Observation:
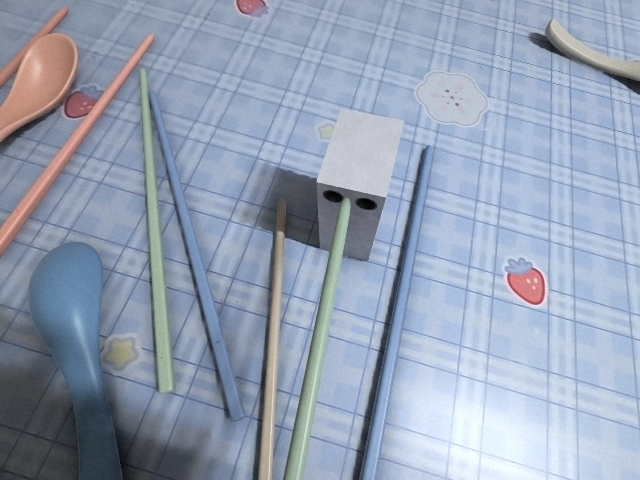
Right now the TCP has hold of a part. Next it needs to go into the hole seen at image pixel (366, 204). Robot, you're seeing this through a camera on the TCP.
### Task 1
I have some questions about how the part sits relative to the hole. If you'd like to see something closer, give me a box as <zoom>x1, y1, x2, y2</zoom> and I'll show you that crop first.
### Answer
<zoom>290, 150, 400, 260</zoom>
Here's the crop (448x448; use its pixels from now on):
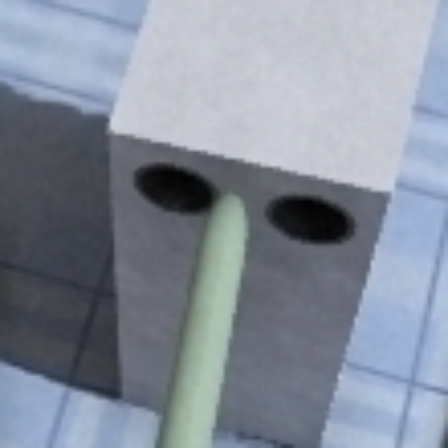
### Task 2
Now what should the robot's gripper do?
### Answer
Tilt the part's rear end 4° left, pivoting on its leading end. Shift the part 9.2 mm right and 3.5 mm to the far side. Then guide it straight in.
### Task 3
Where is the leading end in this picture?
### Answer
[231, 194]
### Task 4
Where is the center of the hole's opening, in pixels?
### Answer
[310, 220]
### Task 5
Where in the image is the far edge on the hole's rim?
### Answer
[304, 239]
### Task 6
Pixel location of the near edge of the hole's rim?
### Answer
[316, 200]
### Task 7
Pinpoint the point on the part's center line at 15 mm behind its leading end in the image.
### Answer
[208, 314]
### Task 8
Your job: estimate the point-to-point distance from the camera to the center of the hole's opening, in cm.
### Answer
16.2 cm
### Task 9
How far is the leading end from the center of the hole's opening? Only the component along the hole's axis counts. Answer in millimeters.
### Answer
1.5 mm
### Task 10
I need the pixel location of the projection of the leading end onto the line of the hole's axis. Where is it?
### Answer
[307, 231]
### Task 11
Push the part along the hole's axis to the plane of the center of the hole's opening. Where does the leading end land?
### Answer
[234, 182]
